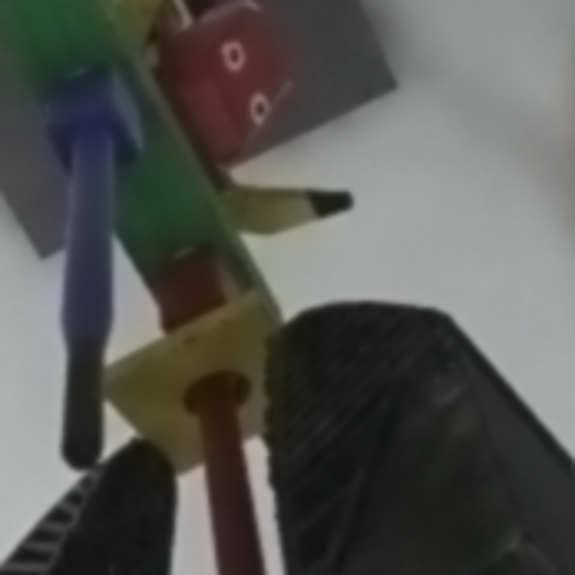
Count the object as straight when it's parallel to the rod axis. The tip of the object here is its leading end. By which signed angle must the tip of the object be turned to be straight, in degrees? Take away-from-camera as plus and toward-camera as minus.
+16°

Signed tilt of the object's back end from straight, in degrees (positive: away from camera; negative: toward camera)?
+16°

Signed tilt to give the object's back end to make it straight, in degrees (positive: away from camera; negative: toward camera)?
-16°

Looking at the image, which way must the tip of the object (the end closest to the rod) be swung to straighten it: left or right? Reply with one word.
right

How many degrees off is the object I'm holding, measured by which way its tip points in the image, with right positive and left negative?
-5°

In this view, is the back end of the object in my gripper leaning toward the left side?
No
